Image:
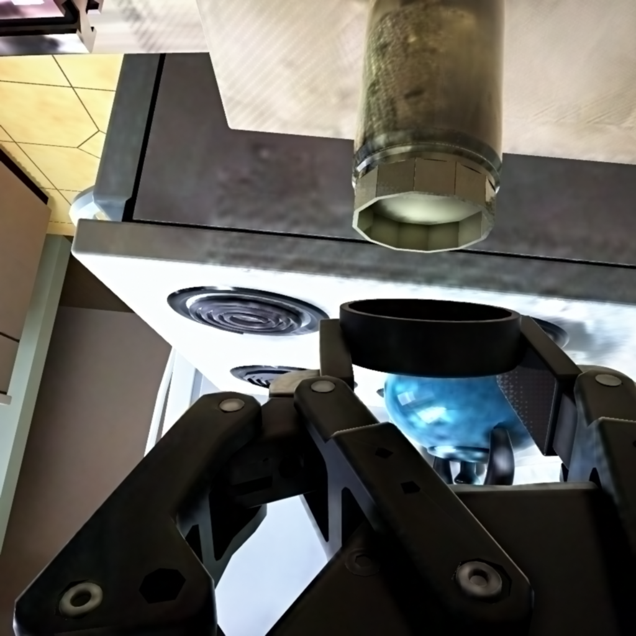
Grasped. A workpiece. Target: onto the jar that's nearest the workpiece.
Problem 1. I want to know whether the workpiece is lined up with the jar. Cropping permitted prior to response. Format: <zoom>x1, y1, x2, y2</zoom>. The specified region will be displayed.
<zoom>220, 110, 560, 450</zoom>
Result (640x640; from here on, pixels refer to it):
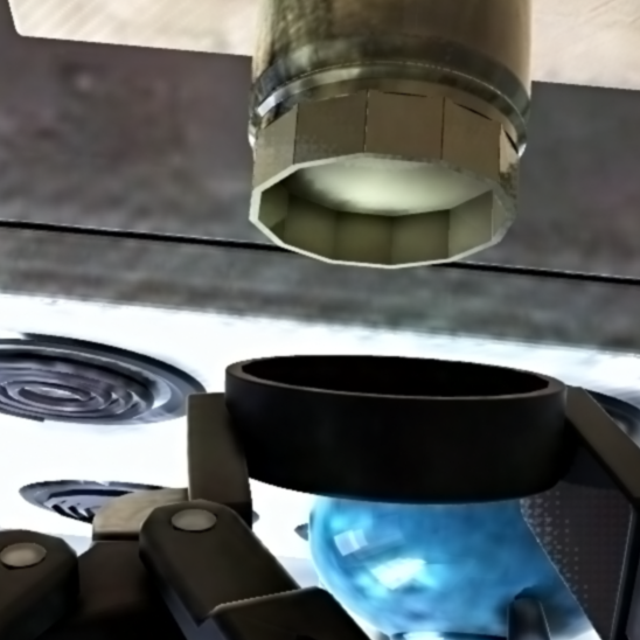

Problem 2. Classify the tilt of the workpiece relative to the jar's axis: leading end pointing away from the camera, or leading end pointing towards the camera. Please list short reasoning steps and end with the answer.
If it were straight, the workpiece would be seen about 73° from end-on
It's seen about 97° from end-on
Its tail end leans 97 - 73 = 24° away from the camera, so its leading end points towards the camera
Answer: towards

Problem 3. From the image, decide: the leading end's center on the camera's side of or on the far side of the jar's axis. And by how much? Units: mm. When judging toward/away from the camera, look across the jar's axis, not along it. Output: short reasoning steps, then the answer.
Leading end at (391, 373), jar at (379, 217)
Gap along the axis ≈ 28.1 mm
Pushed straight on, it lands at (401, 194)
Its miss has a component of 23.1 px towards the camera
Scale that way ≈ 2.87 px/mm
Offset = 23.1 / 2.87 = 8.0 mm
Answer: camera's side, 8.0 mm
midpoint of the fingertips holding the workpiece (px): (376, 444)
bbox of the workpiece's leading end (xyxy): [225, 354, 565, 399]
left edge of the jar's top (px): (247, 213)
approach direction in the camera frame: [0.10, -0.96, 0.27]
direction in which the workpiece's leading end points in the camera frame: [0.03, -0.99, -0.15]
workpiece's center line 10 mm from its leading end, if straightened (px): (387, 441)
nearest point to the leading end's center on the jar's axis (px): (368, 388)
